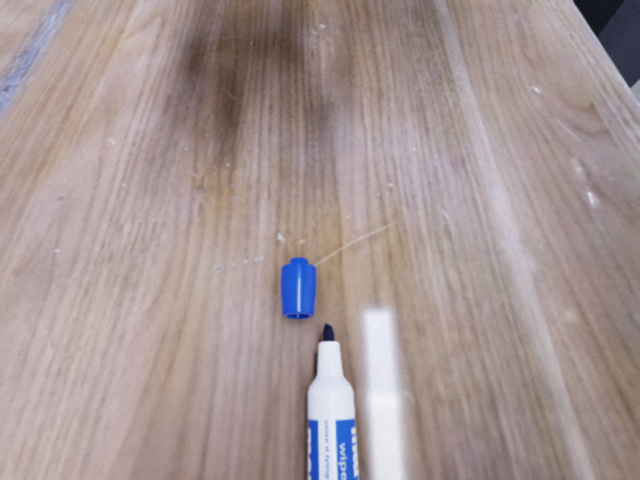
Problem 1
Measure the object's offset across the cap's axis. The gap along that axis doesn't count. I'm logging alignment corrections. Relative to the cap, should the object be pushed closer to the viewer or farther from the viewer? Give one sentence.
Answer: It should be pushed farther from the viewer.
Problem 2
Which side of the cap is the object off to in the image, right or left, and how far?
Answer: Right, 13 mm
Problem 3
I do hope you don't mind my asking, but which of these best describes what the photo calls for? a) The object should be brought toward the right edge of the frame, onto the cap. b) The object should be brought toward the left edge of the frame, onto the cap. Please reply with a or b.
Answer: b
